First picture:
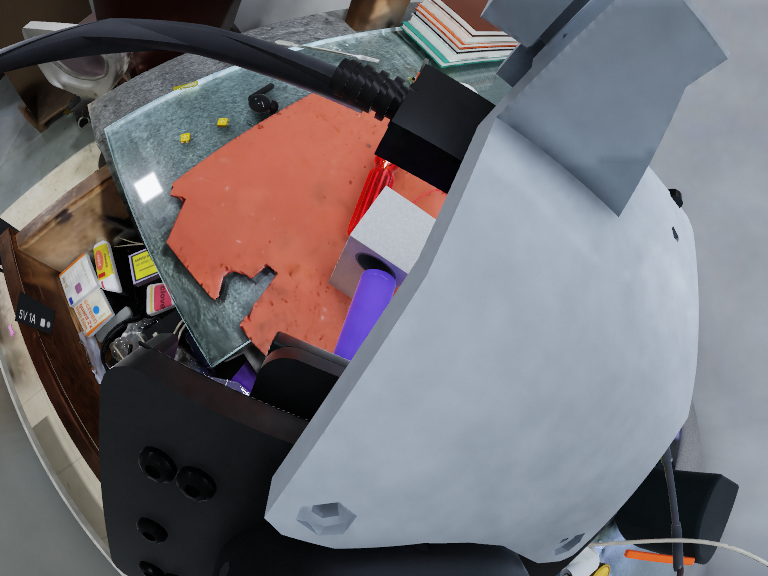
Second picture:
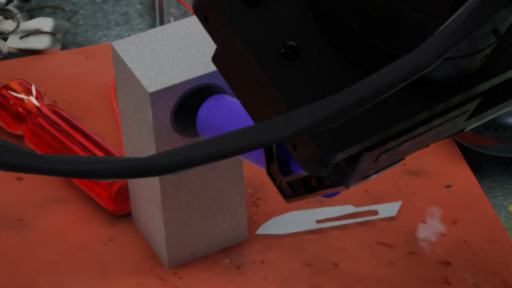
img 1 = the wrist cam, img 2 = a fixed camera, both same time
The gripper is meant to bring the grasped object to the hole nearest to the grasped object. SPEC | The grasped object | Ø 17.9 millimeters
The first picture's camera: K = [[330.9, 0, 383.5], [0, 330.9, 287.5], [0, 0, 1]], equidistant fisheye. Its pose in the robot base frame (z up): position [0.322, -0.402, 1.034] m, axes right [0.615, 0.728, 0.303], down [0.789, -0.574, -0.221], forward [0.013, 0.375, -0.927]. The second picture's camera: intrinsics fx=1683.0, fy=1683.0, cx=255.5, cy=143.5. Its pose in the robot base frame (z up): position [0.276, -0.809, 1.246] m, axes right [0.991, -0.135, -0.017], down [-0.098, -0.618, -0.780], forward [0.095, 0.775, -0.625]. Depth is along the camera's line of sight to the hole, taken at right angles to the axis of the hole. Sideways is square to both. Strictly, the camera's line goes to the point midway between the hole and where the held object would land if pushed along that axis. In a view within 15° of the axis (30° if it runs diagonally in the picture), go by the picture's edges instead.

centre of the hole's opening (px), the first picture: (375, 267)
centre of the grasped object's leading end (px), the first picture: (379, 279)
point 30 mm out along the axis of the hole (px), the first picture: (343, 318)
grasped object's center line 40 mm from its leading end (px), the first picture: (355, 350)
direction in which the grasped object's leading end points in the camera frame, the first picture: [0.25, -0.80, 0.54]
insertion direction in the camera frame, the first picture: [0.49, -0.80, 0.35]
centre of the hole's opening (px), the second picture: (199, 110)
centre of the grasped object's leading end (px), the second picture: (215, 117)
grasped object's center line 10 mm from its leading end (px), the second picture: (231, 125)
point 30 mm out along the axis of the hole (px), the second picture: (237, 157)
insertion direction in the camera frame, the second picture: [-0.45, -0.55, 0.70]
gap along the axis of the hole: 0.0027 m
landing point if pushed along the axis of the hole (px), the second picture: (212, 113)
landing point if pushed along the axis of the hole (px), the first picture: (381, 274)

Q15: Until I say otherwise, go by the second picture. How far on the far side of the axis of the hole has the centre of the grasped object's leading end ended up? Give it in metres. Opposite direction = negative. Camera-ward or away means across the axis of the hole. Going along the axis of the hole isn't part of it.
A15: 0.0051

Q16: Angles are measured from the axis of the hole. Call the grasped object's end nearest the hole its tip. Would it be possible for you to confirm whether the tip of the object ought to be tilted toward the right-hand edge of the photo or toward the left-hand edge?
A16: It ought to be tilted toward the right-hand edge.

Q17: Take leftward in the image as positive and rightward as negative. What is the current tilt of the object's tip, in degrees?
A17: 15.5°

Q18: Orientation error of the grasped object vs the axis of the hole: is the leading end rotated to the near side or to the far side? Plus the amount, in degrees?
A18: far side, 8.6°

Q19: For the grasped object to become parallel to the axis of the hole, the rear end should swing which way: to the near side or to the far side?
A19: far side
